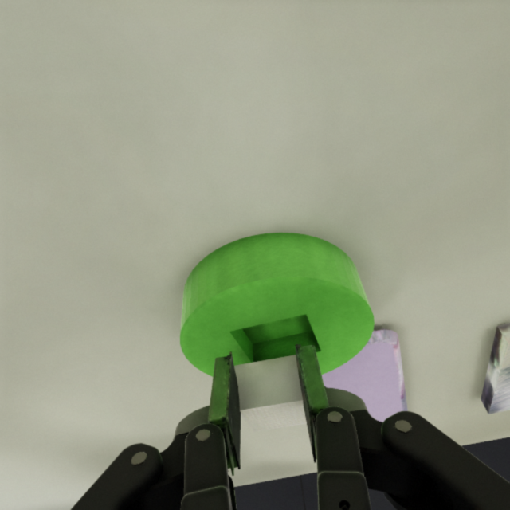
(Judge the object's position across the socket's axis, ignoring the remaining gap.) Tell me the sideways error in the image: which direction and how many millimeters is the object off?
Left, 4.3 mm
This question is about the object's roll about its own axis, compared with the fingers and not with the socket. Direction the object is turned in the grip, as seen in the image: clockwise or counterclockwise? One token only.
counterclockwise
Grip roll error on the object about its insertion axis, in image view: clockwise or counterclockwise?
counterclockwise
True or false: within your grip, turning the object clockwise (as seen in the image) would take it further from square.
False
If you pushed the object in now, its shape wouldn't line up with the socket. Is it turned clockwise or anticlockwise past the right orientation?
It's turned clockwise past it.
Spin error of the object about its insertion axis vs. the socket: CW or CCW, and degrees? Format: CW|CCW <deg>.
CW 3
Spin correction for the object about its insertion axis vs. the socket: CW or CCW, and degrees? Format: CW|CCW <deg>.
CCW 3
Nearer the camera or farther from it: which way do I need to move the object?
Nearer the camera.
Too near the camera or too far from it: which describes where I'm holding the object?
Too far from it.
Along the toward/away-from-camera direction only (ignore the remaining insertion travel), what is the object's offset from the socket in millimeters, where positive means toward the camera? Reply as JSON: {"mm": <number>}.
{"mm": -13.9}
